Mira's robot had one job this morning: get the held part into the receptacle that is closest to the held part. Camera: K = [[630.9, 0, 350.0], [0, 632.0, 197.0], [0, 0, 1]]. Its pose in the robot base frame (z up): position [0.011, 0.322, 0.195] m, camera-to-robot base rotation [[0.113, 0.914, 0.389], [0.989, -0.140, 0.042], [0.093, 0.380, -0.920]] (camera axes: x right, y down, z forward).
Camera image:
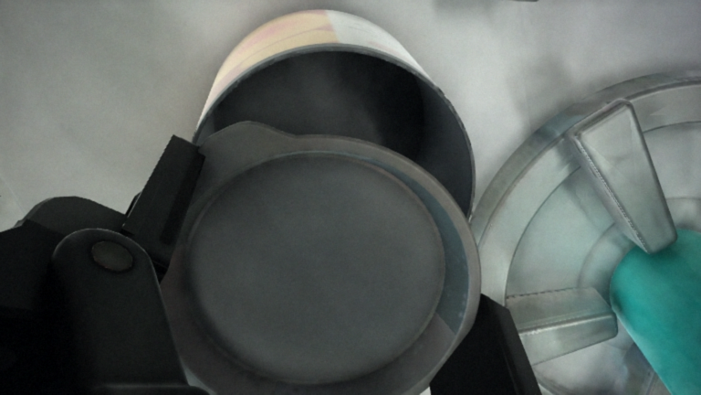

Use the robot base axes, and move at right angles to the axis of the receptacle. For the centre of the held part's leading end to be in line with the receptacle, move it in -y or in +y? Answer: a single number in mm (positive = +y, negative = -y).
+6.0
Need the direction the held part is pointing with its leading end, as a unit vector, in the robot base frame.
[0.01, 0.02, -1.00]
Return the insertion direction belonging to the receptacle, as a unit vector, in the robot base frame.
[0.00, 0.00, -1.00]
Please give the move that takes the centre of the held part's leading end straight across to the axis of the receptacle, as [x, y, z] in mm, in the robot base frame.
[-14.2, 6.0, 0.0]
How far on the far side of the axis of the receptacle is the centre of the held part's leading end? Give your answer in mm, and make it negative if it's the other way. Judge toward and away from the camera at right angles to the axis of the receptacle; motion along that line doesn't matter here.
+14.2
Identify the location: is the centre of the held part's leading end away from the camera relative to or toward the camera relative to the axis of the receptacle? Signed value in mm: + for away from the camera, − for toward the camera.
+14.2
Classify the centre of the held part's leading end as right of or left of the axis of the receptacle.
Left
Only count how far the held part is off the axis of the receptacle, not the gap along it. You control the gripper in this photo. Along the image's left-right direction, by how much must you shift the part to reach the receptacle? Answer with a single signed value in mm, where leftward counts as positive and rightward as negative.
-5.8 mm
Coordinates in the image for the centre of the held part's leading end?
[315, 275]
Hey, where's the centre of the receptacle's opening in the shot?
[333, 194]
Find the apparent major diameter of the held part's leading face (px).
272 px
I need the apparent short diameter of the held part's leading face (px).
238 px
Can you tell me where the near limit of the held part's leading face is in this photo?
[298, 146]
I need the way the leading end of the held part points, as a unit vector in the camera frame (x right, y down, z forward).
[-0.08, -0.38, 0.92]
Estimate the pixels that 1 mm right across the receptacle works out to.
4.7
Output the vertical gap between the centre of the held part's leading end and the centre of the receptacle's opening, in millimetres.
8.1 mm
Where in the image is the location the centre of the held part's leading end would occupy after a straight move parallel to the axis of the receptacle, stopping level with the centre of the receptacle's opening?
[314, 256]
